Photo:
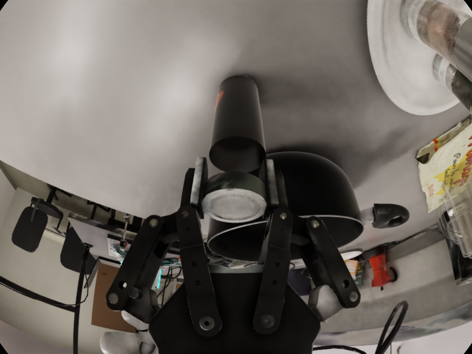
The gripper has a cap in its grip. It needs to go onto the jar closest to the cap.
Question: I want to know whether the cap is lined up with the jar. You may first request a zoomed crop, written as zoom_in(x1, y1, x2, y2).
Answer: zoom_in(180, 100, 310, 230)
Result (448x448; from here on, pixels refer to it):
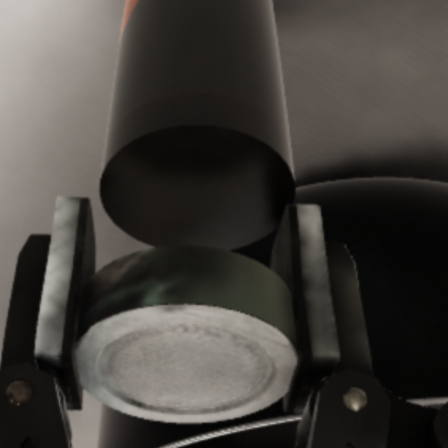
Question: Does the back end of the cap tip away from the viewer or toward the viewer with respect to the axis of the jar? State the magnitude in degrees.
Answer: Toward, 4°
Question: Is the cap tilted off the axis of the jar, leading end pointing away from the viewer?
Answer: Yes
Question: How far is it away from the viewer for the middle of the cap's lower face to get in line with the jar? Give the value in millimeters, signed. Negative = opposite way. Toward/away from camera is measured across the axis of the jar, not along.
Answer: -4.1
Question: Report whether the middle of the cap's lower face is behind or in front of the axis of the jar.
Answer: Behind
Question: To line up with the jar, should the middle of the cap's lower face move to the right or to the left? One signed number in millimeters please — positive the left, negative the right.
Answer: -1.8
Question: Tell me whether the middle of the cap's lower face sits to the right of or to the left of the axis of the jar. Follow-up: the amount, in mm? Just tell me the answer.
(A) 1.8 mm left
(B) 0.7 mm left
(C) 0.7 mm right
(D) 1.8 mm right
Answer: A
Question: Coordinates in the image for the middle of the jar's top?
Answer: (197, 196)
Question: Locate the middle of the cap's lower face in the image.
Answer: (186, 315)
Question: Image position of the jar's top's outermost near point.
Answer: (198, 124)
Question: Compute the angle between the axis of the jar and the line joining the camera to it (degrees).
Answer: 49°
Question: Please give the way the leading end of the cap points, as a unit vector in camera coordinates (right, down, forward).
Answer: [0.01, -0.78, 0.63]
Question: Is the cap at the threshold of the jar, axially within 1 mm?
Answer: No
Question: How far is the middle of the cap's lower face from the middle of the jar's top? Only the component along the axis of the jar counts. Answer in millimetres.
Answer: 25.8 mm
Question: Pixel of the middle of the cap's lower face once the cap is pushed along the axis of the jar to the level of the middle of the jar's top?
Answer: (188, 208)
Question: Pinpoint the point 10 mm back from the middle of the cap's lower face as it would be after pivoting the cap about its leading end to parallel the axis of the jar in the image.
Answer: (186, 362)
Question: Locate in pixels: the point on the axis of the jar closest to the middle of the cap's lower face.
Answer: (196, 303)
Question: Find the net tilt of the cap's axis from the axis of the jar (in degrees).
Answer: 4°
